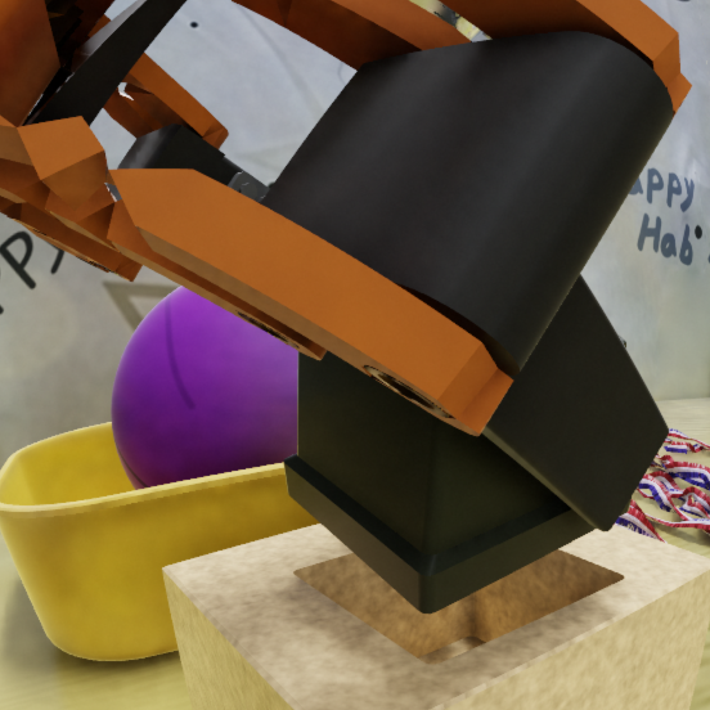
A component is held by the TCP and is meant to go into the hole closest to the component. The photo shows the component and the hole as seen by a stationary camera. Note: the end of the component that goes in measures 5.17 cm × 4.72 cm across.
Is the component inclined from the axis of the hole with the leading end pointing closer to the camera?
No

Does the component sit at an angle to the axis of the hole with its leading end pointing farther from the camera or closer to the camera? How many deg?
Farther, 14°

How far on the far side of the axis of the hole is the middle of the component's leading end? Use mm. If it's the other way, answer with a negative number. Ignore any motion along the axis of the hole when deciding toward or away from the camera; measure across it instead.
-0.1

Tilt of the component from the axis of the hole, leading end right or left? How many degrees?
Left, 2°
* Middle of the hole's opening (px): (458, 573)
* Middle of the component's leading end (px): (457, 498)
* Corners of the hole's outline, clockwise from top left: (290, 571), (474, 517), (628, 576), (430, 667)
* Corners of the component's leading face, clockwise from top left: (284, 491), (476, 423), (632, 509), (425, 617)
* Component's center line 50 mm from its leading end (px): (458, 238)
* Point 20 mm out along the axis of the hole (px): (457, 479)
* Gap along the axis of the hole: 16.2 mm
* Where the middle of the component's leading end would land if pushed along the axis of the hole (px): (457, 574)
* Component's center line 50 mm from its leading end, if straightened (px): (448, 236)
